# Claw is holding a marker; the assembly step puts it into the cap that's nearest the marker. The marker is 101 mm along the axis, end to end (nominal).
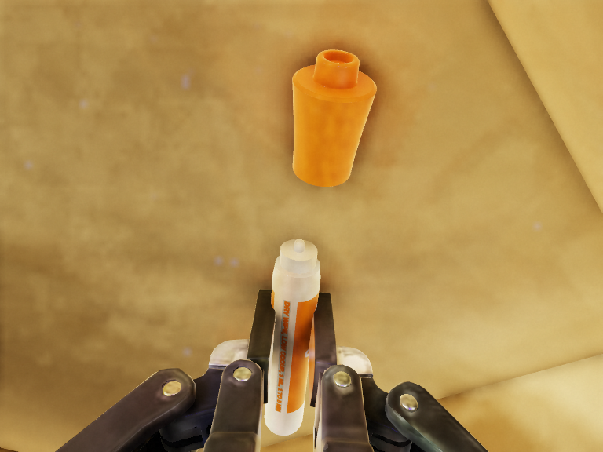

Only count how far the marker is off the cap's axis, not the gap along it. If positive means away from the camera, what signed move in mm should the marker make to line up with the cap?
-4.4 mm

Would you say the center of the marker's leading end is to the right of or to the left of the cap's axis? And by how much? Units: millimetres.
3.5 mm left

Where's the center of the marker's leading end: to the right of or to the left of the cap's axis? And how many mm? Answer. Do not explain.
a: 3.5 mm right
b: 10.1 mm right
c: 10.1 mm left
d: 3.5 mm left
d

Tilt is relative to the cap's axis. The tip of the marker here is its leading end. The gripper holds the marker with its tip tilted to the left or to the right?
The tip is tilted to the left.

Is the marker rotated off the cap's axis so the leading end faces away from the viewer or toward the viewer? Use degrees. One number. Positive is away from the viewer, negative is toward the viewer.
13.0

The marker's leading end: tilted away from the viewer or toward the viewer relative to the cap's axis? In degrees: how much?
13.0° away
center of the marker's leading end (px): [299, 239]
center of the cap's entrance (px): [321, 168]
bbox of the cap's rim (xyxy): [295, 153, 347, 185]
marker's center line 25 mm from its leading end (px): [294, 296]
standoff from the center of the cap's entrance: 32.9 mm
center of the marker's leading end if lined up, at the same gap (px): [309, 251]
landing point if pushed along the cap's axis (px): [310, 157]
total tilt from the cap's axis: 13.1°
